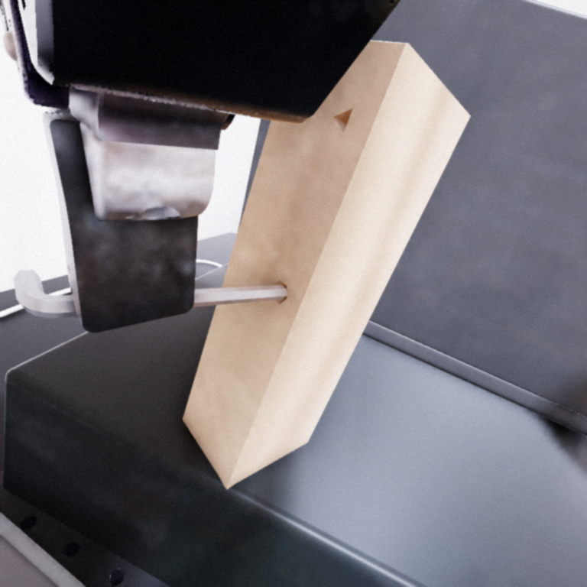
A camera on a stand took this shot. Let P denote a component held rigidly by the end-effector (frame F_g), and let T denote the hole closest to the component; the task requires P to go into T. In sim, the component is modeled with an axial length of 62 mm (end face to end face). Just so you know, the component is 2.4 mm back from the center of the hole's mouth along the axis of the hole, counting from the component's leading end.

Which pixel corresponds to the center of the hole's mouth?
x=279, y=292

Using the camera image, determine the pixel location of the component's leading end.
x=282, y=292

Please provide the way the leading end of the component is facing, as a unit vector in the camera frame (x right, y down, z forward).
[0.75, -0.05, 0.66]

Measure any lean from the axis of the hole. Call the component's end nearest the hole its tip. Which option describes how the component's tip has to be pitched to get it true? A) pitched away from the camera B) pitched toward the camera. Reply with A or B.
A

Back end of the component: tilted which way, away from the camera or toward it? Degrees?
Away from the camera, 6°

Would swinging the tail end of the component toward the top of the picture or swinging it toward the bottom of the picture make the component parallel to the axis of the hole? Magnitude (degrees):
0 degrees

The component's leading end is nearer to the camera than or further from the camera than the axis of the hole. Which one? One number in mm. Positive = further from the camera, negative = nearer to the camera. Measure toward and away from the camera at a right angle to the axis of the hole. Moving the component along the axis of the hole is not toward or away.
-3.7

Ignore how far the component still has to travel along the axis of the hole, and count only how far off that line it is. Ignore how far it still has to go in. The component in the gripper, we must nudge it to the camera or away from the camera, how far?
Away from the camera, 3.7 mm.
